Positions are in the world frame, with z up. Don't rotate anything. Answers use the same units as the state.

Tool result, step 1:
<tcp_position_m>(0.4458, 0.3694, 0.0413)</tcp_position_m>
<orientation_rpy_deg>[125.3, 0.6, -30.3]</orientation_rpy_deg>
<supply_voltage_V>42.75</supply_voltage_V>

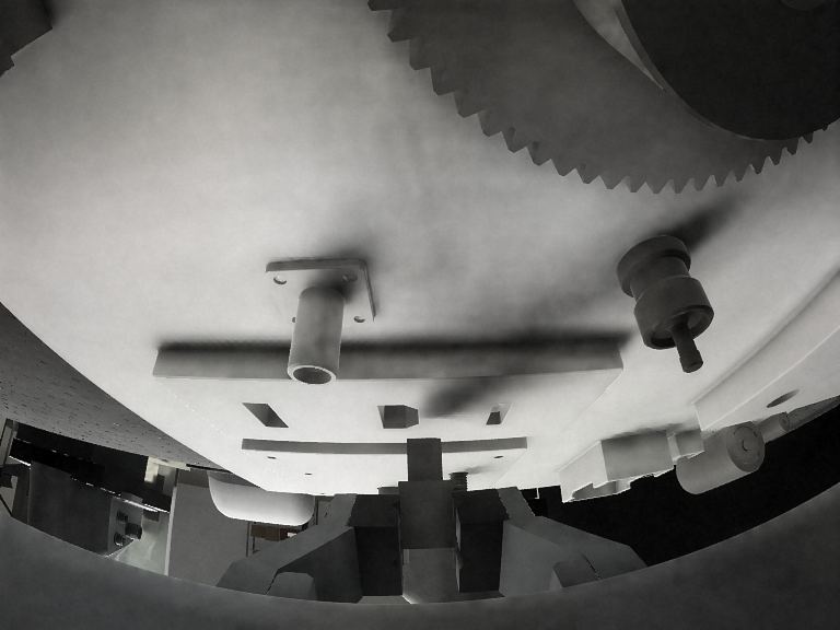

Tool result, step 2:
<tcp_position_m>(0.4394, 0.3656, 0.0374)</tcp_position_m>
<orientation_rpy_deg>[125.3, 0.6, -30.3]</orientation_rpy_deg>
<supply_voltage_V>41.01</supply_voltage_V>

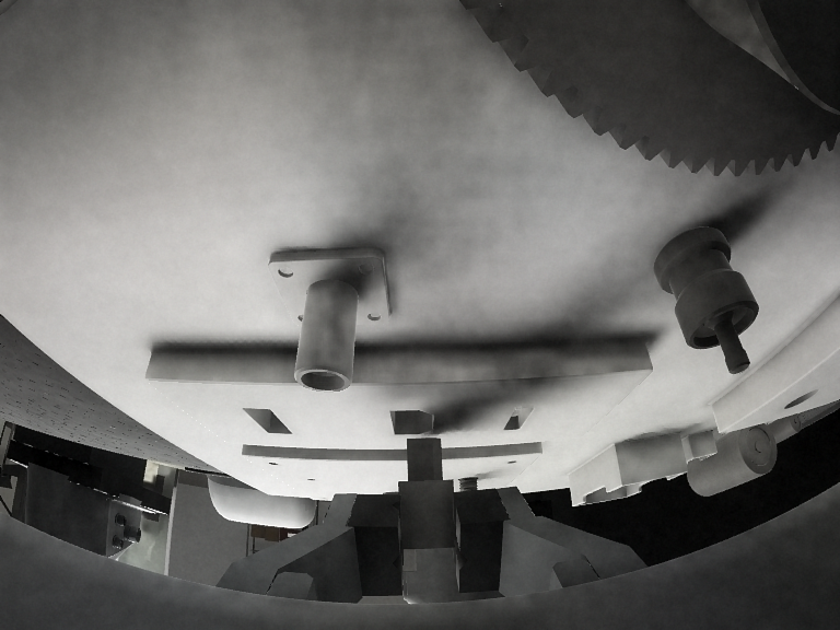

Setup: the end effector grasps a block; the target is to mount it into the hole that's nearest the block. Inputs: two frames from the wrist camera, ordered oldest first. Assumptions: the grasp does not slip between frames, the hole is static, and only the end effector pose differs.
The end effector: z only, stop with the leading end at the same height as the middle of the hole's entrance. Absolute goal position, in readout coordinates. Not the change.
(0.4394, 0.3656, 0.0336)

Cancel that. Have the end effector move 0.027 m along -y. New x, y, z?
(0.4394, 0.3386, 0.0374)

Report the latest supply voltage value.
41.01 V

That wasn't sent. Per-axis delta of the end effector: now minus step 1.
(-0.0064, -0.0038, -0.0039)
